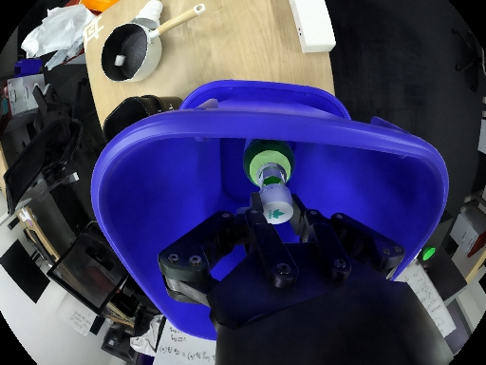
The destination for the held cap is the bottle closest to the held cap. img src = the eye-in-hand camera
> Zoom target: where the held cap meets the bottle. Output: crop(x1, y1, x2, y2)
crop(220, 140, 320, 240)
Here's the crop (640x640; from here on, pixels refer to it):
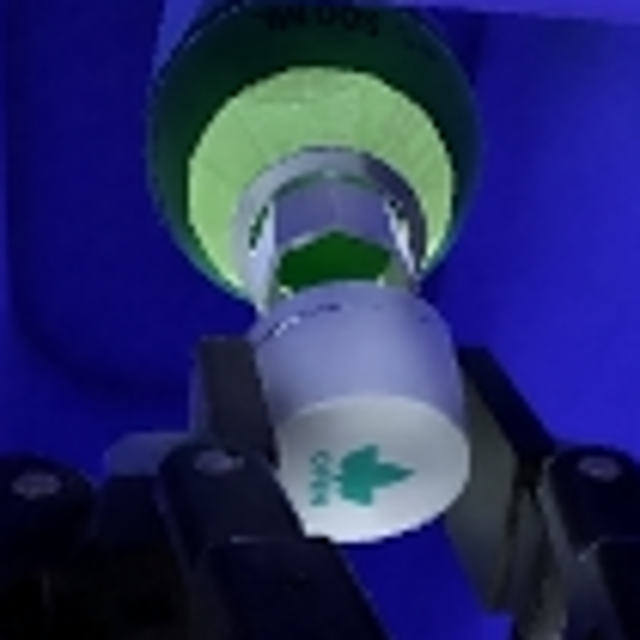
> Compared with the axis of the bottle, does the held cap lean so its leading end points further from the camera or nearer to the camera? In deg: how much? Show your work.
If it were straight, the held cap would be seen about 32° from end-on
It's seen about 47° from end-on
Its tail end leans 47 - 32 = 15° further from the camera, so its leading end points nearer to the camera
Answer: nearer, 15°
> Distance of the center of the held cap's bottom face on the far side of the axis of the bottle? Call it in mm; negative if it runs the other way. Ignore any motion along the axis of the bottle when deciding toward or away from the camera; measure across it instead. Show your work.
Leading end at (346, 359), bottle at (337, 298)
Gap along the axis ≈ 13.6 mm
Pushed straight on, it lands at (339, 311)
Its miss has a component of 13.5 px further from the camera
Scale that way ≈ 5.93 px/mm
Offset = 13.5 / 5.93 = 2.3 mm
Answer: 2.3
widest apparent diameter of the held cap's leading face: 213 px
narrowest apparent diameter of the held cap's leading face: 148 px
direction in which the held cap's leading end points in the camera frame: [0.02, -0.67, 0.74]
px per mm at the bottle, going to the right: 6.8
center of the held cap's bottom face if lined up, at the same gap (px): (343, 345)
